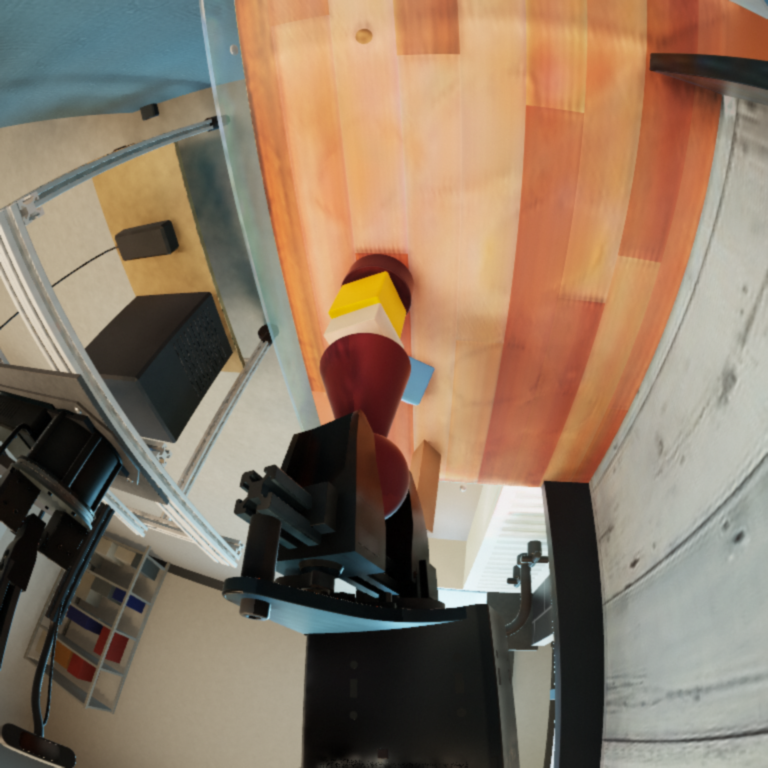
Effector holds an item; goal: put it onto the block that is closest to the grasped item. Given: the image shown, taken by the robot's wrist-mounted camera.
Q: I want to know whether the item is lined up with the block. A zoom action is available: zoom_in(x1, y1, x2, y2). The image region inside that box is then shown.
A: zoom_in(300, 280, 470, 450)
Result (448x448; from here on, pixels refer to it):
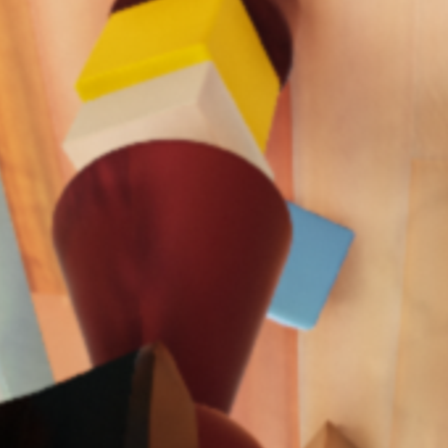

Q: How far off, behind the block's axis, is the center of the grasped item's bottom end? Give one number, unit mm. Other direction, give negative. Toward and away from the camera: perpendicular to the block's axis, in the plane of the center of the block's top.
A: -6.9

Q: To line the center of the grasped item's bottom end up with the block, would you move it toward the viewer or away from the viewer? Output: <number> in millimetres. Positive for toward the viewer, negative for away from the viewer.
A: -6.9

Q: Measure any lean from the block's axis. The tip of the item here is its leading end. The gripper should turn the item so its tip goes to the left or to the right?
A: So the tip goes to the right.

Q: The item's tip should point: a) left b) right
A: b

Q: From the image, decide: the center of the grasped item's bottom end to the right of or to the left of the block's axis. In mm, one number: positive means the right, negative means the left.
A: 4.0

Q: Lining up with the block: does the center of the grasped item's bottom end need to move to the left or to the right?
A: left

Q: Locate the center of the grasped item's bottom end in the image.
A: [171, 231]

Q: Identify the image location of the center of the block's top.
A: [162, 184]

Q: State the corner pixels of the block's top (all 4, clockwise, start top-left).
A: [58, 145], [197, 100], [266, 223], [133, 257]

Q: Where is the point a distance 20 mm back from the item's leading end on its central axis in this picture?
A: [169, 320]

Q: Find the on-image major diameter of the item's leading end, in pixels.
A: 239 px

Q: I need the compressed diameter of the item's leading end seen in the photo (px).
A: 178 px

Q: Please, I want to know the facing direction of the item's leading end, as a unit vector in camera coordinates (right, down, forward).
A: [-0.02, -0.70, 0.71]

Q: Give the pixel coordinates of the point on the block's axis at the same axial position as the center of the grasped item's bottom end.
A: [139, 251]

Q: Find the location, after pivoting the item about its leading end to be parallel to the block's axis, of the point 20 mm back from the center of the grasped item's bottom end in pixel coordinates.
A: [144, 318]

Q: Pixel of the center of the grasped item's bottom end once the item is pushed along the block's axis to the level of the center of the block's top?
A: [193, 163]
